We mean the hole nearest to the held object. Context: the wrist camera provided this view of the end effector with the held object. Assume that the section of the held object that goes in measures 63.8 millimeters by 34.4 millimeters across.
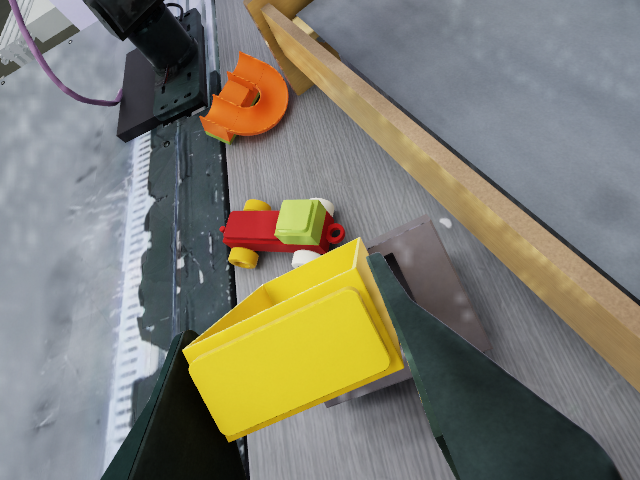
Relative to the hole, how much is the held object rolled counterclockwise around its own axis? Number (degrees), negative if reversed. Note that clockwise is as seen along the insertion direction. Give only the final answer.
0
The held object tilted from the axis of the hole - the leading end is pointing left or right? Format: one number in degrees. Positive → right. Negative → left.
-1
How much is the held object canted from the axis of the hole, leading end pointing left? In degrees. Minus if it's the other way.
1
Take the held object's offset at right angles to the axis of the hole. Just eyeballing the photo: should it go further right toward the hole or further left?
It should go further right.
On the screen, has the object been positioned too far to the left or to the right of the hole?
It has been positioned too far to the left.
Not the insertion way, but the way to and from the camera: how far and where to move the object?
7 mm farther from the camera
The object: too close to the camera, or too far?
Too close
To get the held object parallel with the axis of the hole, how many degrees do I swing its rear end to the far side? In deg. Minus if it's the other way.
7
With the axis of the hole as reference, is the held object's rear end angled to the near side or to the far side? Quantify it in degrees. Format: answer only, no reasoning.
7 deg to the near side
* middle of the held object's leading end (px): (323, 288)
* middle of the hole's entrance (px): (354, 304)
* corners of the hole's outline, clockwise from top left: (291, 298), (392, 252), (421, 310), (319, 351)
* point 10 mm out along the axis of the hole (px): (352, 310)
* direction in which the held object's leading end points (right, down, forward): [0.12, -0.10, 0.99]
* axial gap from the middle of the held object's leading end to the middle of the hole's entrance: 12 mm
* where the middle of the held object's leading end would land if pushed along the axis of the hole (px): (326, 282)
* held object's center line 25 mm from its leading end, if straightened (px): (314, 304)
